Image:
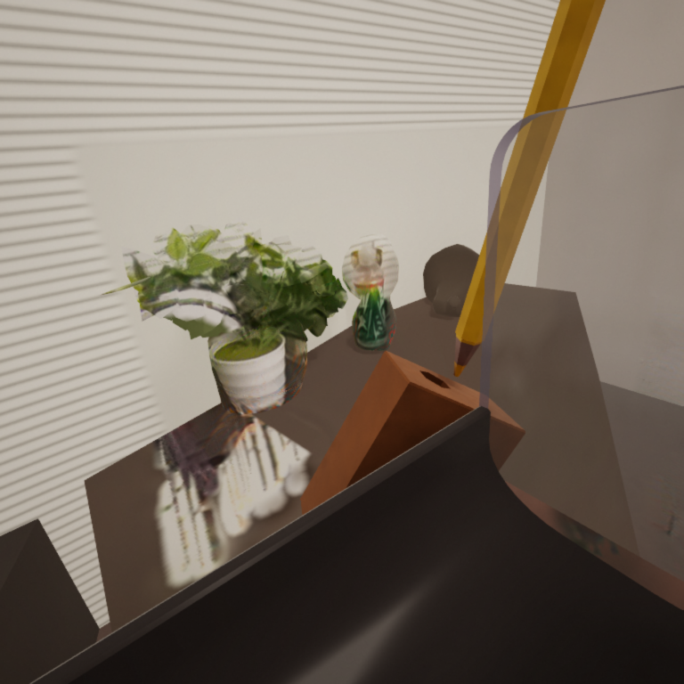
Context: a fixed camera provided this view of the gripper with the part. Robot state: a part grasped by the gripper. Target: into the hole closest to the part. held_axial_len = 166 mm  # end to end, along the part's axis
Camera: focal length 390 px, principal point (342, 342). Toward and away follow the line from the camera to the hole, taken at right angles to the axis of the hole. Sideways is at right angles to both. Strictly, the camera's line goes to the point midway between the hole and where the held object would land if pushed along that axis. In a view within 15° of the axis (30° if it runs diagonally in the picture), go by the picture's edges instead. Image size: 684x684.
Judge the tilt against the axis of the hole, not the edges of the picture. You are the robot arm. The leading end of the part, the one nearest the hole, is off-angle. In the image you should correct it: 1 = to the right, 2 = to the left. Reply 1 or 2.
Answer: 2

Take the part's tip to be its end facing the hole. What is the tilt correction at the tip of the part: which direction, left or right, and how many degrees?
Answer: Left, 12.0°

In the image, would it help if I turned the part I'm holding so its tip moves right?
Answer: No

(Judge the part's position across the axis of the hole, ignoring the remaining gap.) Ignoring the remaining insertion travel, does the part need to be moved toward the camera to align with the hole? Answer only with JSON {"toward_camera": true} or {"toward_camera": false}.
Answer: {"toward_camera": true}

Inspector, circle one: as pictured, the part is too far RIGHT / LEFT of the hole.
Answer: Right

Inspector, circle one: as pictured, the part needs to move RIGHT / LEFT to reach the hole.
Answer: Left

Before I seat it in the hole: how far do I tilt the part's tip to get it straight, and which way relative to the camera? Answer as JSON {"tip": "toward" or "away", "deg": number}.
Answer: {"tip": "toward", "deg": 17.6}

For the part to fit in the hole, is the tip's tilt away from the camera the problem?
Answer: Yes
